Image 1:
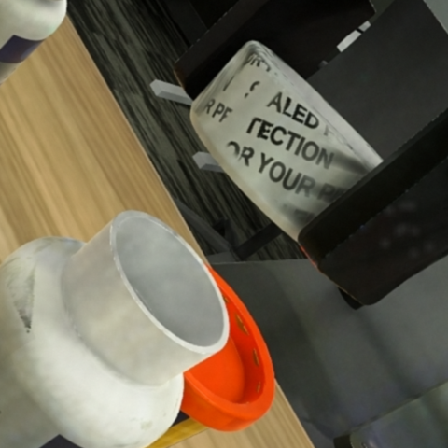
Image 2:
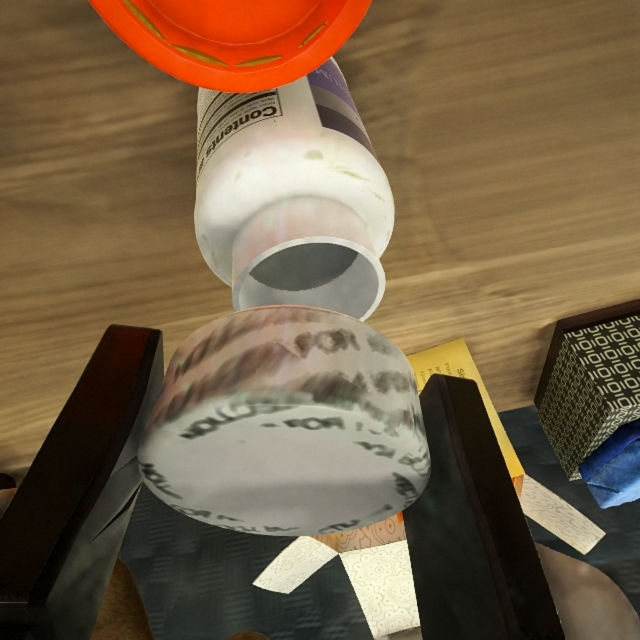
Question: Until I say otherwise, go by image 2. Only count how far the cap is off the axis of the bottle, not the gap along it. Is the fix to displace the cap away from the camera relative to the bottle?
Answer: Yes
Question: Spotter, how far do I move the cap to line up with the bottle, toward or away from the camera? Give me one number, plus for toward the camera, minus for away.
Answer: -5 mm
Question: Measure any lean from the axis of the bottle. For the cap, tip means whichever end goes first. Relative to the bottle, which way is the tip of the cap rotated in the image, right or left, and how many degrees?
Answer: Right, 9 degrees
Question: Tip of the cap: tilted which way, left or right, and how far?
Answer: 9° to the right
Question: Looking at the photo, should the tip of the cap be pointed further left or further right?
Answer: It should be pointed further left.
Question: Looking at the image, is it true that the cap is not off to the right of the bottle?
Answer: Yes
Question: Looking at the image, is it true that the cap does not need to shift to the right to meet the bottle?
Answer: No
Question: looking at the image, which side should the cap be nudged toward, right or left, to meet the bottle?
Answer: right
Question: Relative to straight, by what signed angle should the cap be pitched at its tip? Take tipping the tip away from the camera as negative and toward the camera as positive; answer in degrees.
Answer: +6°
